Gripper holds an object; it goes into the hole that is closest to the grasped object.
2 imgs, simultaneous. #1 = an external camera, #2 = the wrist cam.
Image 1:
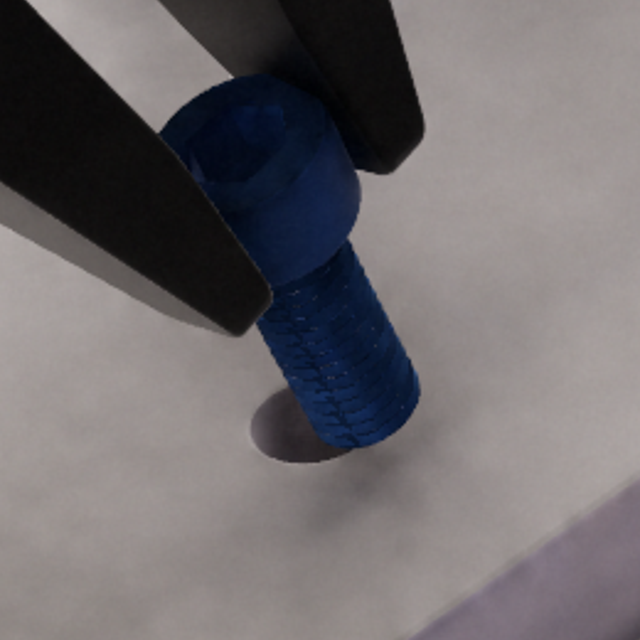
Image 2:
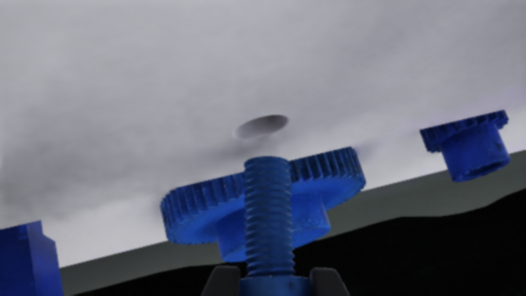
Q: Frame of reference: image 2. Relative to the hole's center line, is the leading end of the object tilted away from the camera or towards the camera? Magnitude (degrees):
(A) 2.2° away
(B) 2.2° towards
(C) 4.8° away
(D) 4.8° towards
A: A
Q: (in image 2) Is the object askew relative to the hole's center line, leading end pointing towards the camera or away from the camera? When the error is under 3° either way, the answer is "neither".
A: neither
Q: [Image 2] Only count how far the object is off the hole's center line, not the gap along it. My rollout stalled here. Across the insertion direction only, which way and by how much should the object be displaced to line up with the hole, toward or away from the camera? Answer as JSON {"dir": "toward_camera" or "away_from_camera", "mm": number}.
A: {"dir": "toward_camera", "mm": 6.3}
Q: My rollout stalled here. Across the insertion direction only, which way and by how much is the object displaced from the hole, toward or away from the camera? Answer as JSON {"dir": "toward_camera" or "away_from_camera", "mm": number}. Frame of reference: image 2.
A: {"dir": "away_from_camera", "mm": 6.3}
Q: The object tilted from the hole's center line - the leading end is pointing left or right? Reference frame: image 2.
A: Right
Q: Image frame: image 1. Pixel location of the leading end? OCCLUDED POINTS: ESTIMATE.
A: (367, 406)
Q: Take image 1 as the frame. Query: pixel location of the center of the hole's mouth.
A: (313, 419)
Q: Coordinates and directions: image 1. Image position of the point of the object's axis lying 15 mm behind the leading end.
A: (297, 268)
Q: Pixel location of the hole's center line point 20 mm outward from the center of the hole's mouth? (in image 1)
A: (268, 198)
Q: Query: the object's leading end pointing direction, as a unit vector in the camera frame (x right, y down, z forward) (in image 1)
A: [0.37, 0.64, 0.67]
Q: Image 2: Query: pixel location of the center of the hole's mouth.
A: (261, 128)
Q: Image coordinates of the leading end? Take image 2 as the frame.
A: (267, 163)
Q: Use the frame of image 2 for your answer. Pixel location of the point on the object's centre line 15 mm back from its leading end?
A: (270, 249)
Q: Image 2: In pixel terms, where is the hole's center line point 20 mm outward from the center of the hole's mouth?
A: (295, 244)
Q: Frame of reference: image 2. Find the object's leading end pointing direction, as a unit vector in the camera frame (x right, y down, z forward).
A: [-0.03, -0.94, 0.33]
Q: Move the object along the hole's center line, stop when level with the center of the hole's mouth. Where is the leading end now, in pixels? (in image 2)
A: (260, 141)
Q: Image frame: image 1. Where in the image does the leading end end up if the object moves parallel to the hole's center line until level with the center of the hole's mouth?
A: (376, 451)
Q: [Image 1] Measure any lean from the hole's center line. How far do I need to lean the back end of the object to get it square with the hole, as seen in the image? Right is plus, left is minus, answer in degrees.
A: 11.2°
